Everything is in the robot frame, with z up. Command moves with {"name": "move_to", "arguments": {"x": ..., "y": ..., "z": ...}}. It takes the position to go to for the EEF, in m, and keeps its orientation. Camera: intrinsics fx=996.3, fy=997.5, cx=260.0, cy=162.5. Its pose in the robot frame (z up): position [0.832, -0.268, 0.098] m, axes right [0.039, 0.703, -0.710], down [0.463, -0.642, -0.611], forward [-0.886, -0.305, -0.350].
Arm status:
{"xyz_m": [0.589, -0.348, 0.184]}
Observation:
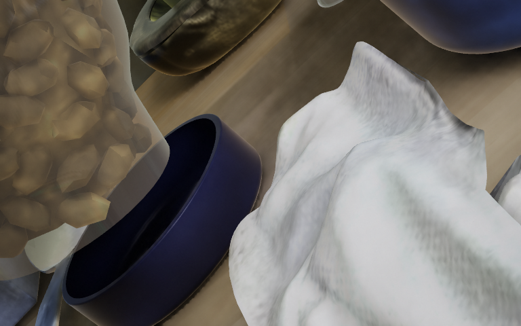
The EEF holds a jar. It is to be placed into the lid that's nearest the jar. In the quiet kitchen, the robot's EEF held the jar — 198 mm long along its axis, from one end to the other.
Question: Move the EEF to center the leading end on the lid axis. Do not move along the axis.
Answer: {"name": "move_to", "arguments": {"x": 0.586, "y": -0.337, "z": 0.184}}
